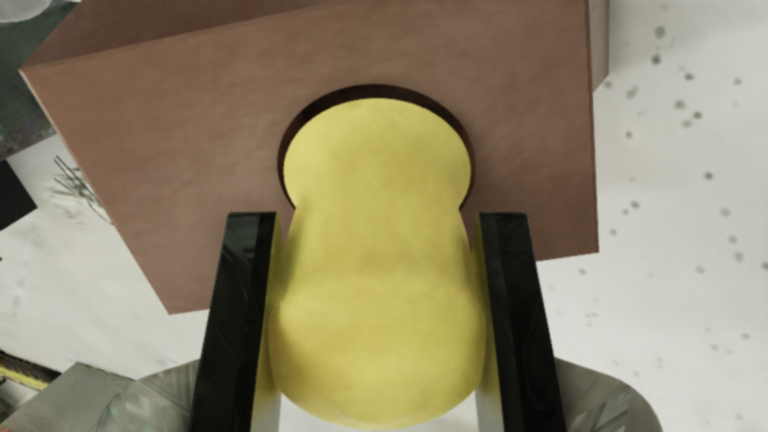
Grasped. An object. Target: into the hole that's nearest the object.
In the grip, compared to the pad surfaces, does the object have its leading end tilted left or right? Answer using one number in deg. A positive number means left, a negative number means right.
0

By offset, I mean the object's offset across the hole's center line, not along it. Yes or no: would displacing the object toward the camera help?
No

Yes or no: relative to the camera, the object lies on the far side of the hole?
No

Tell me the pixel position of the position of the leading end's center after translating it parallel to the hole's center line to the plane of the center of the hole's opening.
[377, 169]

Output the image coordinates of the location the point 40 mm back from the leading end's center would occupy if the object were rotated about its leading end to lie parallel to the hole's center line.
[368, 343]

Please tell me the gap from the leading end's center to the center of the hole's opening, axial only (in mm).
2.0 mm

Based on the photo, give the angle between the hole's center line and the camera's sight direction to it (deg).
36°

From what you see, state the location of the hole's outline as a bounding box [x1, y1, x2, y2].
[277, 83, 475, 246]

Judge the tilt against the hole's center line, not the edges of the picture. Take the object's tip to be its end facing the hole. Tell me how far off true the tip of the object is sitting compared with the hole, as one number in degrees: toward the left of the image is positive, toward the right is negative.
2°

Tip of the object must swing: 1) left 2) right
2

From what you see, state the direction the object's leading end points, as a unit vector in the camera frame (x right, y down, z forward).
[-0.01, -0.67, 0.74]

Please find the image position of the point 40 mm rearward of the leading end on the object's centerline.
[377, 352]

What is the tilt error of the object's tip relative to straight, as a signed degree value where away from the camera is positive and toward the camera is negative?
-3°

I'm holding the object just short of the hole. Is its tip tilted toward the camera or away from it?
Toward the camera.

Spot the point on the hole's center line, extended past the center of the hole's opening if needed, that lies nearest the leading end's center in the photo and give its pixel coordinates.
[376, 178]

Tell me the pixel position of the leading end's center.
[377, 175]

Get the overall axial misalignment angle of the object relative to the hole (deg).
4°
